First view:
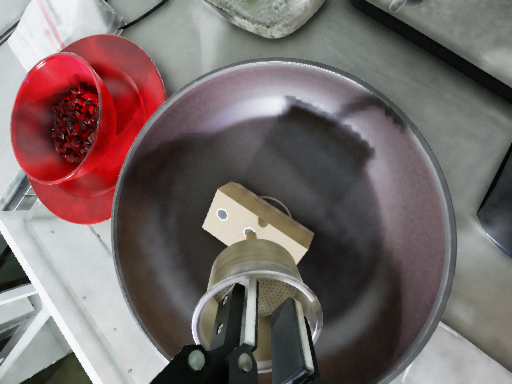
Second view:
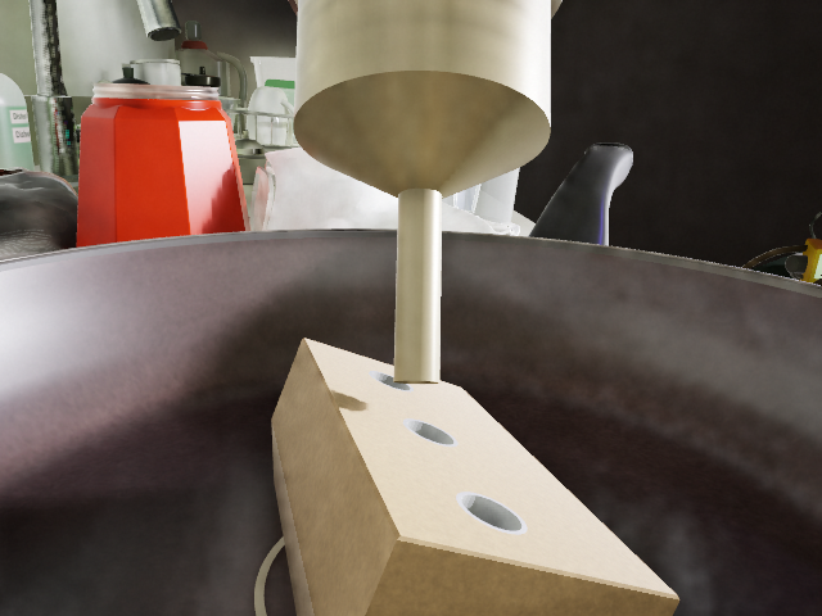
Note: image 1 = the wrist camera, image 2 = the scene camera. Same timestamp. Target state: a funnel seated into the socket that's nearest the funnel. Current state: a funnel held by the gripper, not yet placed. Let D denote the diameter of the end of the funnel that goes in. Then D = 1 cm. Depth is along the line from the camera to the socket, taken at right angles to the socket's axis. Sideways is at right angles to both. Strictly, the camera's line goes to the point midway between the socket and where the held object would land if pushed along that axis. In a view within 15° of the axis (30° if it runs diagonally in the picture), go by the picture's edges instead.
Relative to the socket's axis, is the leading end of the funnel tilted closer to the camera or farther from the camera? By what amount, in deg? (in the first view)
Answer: farther, 18 deg
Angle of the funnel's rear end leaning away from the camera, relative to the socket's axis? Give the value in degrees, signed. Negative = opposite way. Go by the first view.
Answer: -18
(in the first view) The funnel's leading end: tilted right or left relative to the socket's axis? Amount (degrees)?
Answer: left, 20 deg
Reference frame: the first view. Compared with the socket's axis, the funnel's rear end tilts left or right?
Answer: right
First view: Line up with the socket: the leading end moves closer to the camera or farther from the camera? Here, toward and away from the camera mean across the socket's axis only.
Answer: farther
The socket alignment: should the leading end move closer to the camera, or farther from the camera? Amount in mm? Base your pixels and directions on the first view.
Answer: farther, 6.5 mm
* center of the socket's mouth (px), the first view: x=249, y=233
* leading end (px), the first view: x=251, y=235
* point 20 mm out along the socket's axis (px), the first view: x=240, y=244
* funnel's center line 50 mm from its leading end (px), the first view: x=253, y=270
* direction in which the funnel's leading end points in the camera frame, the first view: [-0.06, -0.31, 0.95]
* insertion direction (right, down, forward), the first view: [0.40, -0.31, 0.86]
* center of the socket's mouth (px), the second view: x=430, y=432
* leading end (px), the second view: x=416, y=382
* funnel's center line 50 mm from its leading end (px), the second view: x=420, y=166
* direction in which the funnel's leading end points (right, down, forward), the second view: [-0.02, 0.98, -0.19]
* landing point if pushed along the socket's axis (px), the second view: x=401, y=419
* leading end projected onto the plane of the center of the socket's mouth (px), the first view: x=255, y=231
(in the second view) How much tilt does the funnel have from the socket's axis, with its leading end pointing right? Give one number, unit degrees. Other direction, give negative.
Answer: +22
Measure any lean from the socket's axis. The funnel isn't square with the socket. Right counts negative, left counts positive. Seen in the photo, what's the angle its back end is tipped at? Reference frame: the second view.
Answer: 22°
